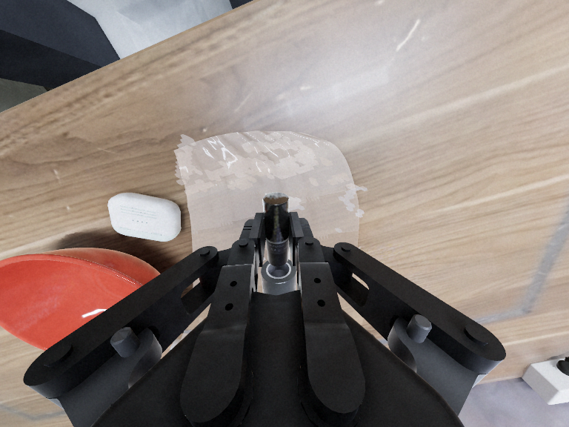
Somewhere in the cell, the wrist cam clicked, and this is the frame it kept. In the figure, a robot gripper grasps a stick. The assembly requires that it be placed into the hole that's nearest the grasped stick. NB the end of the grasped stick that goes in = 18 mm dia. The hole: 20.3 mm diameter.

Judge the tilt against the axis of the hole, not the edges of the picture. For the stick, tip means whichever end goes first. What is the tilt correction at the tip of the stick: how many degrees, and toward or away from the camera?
9° toward the camera
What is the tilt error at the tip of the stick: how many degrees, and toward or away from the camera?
9° away from the camera
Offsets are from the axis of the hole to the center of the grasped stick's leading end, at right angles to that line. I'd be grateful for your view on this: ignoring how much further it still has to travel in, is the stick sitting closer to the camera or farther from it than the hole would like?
closer
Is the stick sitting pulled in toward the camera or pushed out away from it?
Pulled in toward the camera, 4 mm.
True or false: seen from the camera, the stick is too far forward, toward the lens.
True
